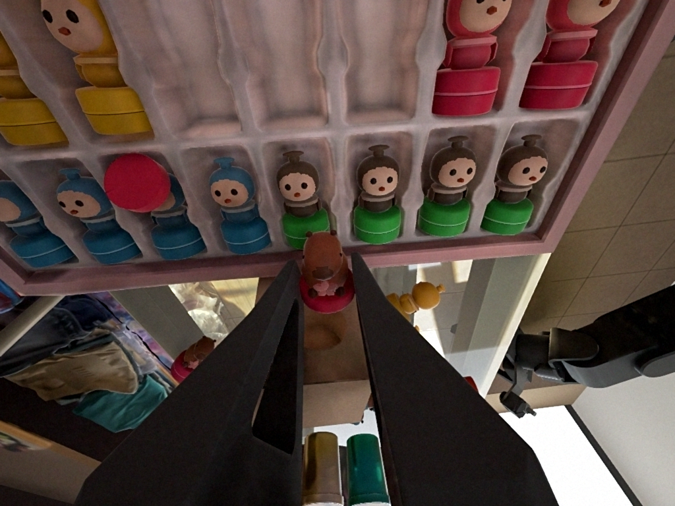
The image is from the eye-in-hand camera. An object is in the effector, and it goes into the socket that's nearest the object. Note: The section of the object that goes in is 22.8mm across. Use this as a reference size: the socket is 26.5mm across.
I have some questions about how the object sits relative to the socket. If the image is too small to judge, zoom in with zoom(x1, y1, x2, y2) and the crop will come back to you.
zoom(240, 200, 430, 390)
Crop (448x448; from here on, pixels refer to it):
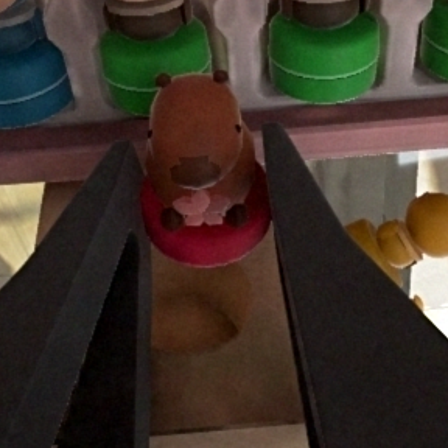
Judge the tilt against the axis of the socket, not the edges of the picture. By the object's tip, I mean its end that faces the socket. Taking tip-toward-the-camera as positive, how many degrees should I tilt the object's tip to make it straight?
11 degrees
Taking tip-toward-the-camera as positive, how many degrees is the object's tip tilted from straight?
-11 degrees
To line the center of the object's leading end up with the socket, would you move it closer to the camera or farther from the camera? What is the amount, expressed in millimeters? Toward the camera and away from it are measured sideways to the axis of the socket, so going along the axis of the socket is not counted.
0 mm
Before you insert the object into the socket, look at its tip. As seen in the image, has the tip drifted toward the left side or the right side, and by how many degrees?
The right side, 8 degrees
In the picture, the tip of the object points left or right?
right
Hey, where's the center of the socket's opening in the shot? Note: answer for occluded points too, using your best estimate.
(186, 293)
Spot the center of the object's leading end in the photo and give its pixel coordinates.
(207, 209)
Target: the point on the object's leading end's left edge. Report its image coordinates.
(143, 209)
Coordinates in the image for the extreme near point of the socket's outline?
(179, 353)
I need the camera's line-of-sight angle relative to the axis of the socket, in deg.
38
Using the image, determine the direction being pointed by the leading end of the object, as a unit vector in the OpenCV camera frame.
[0.05, 0.67, 0.74]
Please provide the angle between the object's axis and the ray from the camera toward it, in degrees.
35
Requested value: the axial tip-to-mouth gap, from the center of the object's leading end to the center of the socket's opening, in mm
23
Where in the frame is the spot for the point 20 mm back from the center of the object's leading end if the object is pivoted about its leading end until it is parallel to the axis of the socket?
(217, 118)
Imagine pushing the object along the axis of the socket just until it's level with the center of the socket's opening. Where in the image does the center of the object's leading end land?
(198, 292)
